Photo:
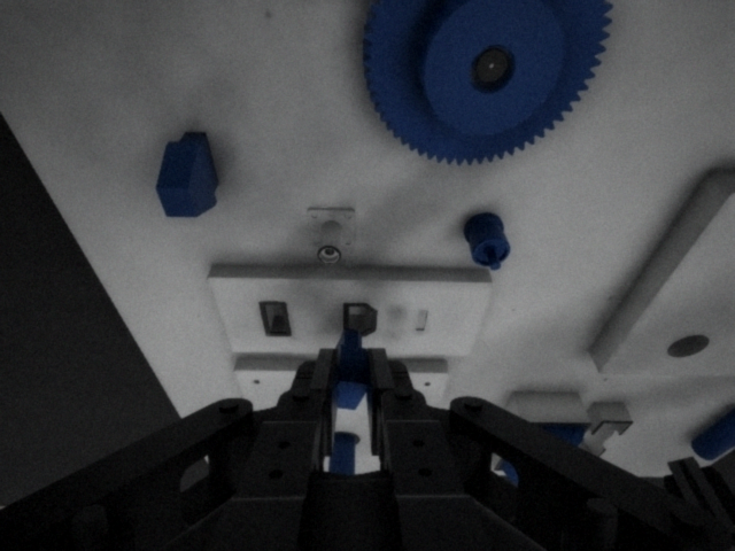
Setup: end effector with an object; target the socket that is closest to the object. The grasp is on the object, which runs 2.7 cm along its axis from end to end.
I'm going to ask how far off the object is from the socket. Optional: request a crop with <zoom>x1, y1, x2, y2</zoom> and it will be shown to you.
<zoom>310, 290, 440, 420</zoom>
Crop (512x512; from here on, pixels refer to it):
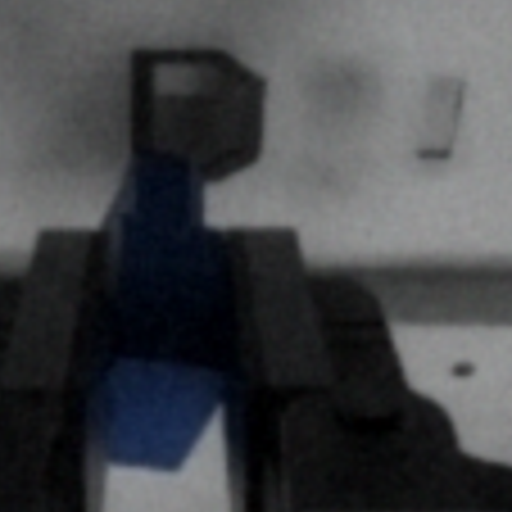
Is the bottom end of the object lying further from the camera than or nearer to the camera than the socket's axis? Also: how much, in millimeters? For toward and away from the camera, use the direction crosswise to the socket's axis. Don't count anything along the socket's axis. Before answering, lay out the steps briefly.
Leading end at (151, 196), socket at (196, 120)
Gap along the axis ≈ 8.0 mm
Pushed straight in, it lands at (153, 140)
Its miss has a component of 21.4 px further from the camera
Scale that way ≈ 5.67 px/mm
Offset = 21.4 / 5.67 = 3.8 mm
Answer: further, 3.8 mm
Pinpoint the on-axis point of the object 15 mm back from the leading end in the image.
(150, 315)
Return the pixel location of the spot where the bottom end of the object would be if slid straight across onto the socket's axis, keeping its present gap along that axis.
(196, 176)
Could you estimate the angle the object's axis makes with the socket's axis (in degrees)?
2°
